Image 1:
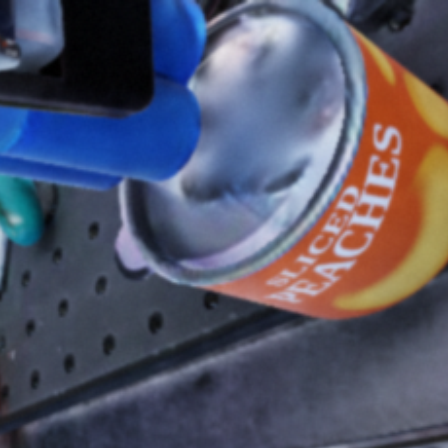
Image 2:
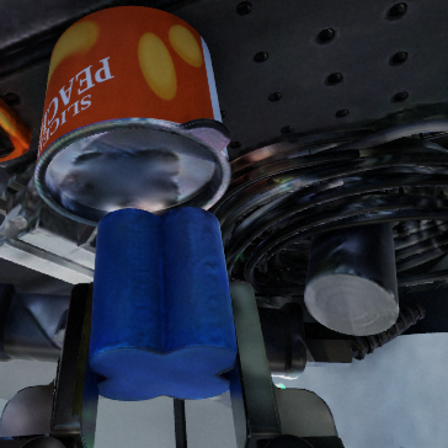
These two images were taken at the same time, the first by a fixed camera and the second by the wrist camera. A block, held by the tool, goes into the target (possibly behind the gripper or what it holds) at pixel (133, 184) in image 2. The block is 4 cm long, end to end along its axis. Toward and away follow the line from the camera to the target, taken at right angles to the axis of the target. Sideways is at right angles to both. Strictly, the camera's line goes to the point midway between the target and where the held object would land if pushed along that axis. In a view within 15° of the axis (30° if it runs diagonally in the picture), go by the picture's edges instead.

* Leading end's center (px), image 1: (137, 101)
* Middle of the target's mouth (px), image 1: (218, 143)
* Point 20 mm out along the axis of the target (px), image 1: (156, 114)
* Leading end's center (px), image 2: (158, 243)
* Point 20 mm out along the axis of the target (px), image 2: (134, 239)
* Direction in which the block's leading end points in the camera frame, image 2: [-0.02, -0.69, 0.72]
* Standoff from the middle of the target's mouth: 19.1 mm
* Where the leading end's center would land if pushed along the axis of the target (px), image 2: (156, 191)
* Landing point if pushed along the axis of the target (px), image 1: (195, 128)
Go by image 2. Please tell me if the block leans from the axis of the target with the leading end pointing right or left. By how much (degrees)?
0°
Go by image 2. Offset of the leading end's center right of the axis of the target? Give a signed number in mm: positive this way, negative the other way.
7.5
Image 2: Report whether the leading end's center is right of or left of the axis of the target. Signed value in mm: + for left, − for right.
-7.5
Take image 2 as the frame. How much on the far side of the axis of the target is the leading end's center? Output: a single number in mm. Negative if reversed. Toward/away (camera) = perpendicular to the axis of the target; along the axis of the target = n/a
4.8
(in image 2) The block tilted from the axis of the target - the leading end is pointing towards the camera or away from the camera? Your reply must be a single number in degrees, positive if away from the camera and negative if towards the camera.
8
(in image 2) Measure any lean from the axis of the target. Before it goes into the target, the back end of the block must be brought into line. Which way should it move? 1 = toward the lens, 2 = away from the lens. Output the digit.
2
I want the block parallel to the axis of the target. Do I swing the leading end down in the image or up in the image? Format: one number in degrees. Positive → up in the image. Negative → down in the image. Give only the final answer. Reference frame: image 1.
-7
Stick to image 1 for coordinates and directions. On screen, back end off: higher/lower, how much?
Lower, 7°
